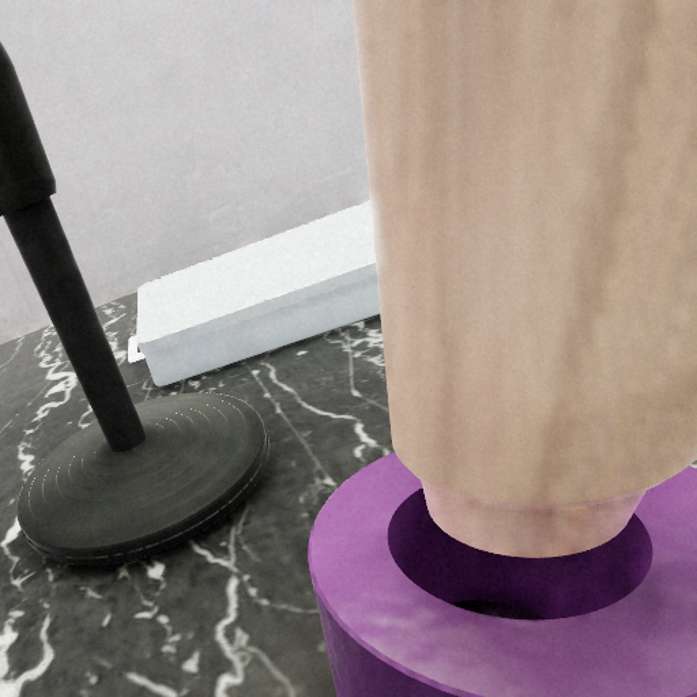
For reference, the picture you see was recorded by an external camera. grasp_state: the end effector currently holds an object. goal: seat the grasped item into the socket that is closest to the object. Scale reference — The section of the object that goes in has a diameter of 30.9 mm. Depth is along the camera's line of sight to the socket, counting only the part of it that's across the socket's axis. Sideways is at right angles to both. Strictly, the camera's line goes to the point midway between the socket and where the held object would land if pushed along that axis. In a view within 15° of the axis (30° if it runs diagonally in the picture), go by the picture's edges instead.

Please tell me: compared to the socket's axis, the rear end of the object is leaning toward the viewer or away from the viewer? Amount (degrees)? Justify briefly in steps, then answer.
Leading end at (519, 505)
30 mm back along its center line: (547, 268)
If it were straight, that would be at (550, 269)
The difference has a component of 1.8 px away from the viewer
At about 3.7 px/mm, that's 1.8 / 3.7 = 0.5 mm
Its rear end leans asin(0.5 / 30) = 1° that way, so its leading end points toward the viewer
Final answer: 1° away
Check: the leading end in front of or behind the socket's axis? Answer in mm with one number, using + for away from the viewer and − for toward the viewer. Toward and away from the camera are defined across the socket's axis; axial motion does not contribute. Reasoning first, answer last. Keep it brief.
Leading end at (519, 505), socket at (505, 533)
Gap along the axis ≈ 7.5 mm
Pushed straight in, it lands at (514, 545)
Its miss has a component of 11.1 px toward the viewer
Scale that way ≈ 4.73 px/mm
Offset = 11.1 / 4.73 = 2.3 mm
Final answer: -2.3
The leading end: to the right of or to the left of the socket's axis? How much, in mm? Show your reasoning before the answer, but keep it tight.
Leading end at (519, 505), socket at (505, 533)
Gap along the axis ≈ 7.5 mm
Pushed straight in, it lands at (514, 545)
Its miss has a component of 10.5 px to the right
Scale that way ≈ 8.35 px/mm
Offset = 10.5 / 8.35 = 1.3 mm
Final answer: 1.3 mm right
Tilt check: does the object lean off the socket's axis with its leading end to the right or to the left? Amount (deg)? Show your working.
Leading end at (519, 505)
30 mm back along its center line: (547, 268)
If it were straight, that would be at (550, 269)
The difference has a component of 3.6 px to the left
At about 12.82 px/mm, that's 3.6 / 12.82 = 0.3 mm
Its rear end leans asin(0.3 / 30) = 1° that way, so its leading end points to the right
Final answer: 1° right
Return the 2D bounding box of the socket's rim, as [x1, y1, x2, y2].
[387, 468, 652, 620]
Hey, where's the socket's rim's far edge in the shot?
(513, 468)
